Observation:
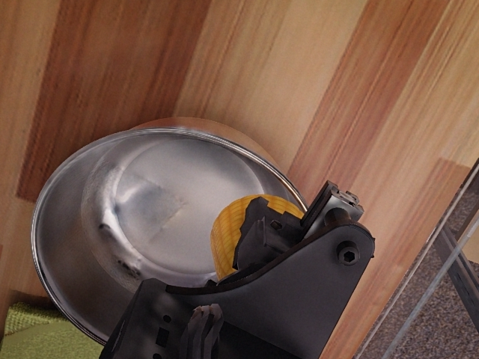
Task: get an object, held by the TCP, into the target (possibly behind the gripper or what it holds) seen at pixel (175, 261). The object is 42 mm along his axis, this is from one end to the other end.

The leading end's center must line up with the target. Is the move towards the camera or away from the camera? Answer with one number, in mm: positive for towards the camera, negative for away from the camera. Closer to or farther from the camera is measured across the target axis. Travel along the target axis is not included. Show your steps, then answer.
Leading end at (261, 242), target at (175, 261)
Gap along the axis ≈ 1.7 mm
Pushed straight in, it lands at (261, 240)
Its miss has a component of 35.8 px towards the camera
Scale that way ≈ 2.12 px/mm
Offset = 35.8 / 2.12 = 16.9 mm
Final answer: -16.9

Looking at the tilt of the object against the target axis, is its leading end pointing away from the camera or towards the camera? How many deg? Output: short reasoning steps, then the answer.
If it were straight, the object would be seen about 31° from end-on
It's seen about 26° from end-on
Its back end leans 31 - 26 = 5° towards the camera, so its leading end points away from the camera
Final answer: 5° away

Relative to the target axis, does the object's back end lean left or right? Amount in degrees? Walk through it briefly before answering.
Leading end at (261, 242)
10 mm back along its center line: (261, 254)
If it were straight, that would be at (261, 255)
The difference has a component of 0.3 px left
At about 2.66 px/mm, that's 0.3 / 2.66 = 0.1 mm
Its back end leans asin(0.1 / 10) = 1° that way, so its leading end points right
Final answer: 1° left

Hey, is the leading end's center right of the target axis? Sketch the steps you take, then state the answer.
Leading end at (261, 242), target at (175, 261)
Gap along the axis ≈ 1.7 mm
Pushed straight in, it lands at (261, 240)
Its miss has a component of 81.4 px right
Scale that way ≈ 2.49 px/mm
Offset = 81.4 / 2.49 = 32.7 mm
Final answer: yes
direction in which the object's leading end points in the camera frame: [0.05, -0.34, 0.94]
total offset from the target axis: 36.8 mm
